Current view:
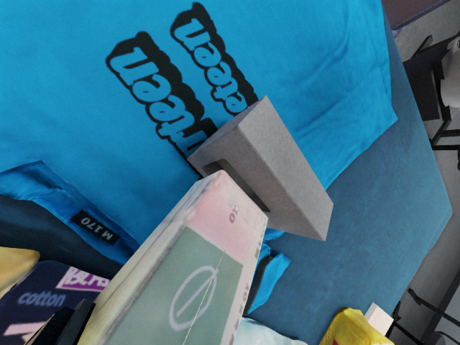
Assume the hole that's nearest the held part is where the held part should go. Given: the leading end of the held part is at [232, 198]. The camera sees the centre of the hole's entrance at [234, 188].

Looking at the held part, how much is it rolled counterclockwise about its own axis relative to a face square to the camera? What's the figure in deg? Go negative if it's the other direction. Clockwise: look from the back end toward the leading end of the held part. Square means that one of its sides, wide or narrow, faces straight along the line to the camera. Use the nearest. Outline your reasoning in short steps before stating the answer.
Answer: Across its leading end, its midline runs from [209, 174] to [251, 218]
Square to the camera, that would run from [203, 182] to [262, 214]
So it's rolled about 30° clockwise
So: -30
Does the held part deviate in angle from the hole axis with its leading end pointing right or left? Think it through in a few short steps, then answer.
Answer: Leading end at [232, 198]
50 mm back along its center line: [208, 242]
If it were straight, that would be at [203, 241]
The difference has a component of 5.2 px right
At about 1.15 px/mm, that's 5.2 / 1.15 = 4.5 mm
Its back end leans asin(4.5 / 50) = 5° that way, so its leading end points left
So: Left
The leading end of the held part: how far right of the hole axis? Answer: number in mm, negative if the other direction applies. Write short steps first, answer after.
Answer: Leading end at [232, 198], hole at [234, 188]
Gap along the axis ≈ 8.3 mm
Pushed straight in, it lands at [236, 192]
Its miss has a component of 3.7 px right
Scale that way ≈ 0.92 px/mm
Offset = 3.7 / 0.92 = 4.0 mm
So: +4.0
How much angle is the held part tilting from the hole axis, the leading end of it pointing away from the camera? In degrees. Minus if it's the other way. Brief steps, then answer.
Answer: If it were straight, the held part would be seen about 69° from end-on
It's seen about 58° from end-on
Its back end leans 69 - 58 = 11° toward the camera, so its leading end points away from the camera
So: +11
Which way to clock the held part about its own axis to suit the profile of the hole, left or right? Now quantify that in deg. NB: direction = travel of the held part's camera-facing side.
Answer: Right, 2°
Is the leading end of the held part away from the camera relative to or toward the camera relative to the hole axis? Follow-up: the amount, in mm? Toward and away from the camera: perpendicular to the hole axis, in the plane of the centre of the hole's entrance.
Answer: Can't tell exactly from this view: probably between 0.0 mm and 12.0 mm away. A closer look or another angle would help.
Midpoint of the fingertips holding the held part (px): [143, 340]
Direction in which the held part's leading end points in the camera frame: [0.41, -0.64, 0.65]
